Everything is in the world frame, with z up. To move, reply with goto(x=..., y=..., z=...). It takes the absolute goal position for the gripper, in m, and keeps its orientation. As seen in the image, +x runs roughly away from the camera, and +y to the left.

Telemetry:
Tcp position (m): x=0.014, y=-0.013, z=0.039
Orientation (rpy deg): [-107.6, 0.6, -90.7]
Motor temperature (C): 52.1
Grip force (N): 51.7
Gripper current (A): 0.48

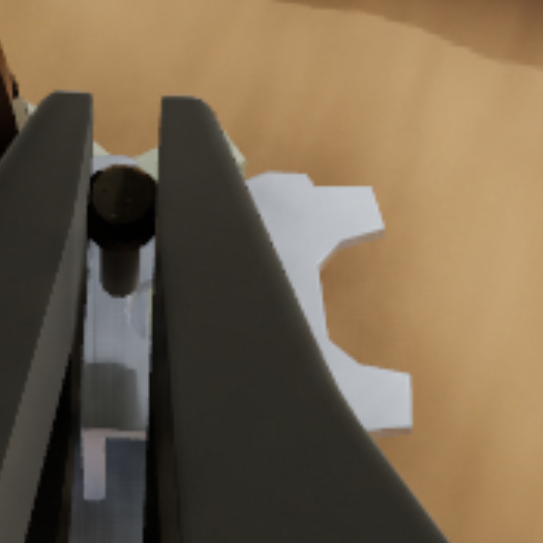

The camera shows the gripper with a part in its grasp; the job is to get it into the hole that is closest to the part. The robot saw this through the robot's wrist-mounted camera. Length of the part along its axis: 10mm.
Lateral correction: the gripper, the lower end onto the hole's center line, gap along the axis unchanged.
goto(x=0.016, y=-0.016, z=0.039)

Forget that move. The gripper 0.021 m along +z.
goto(x=0.014, y=-0.013, z=0.060)
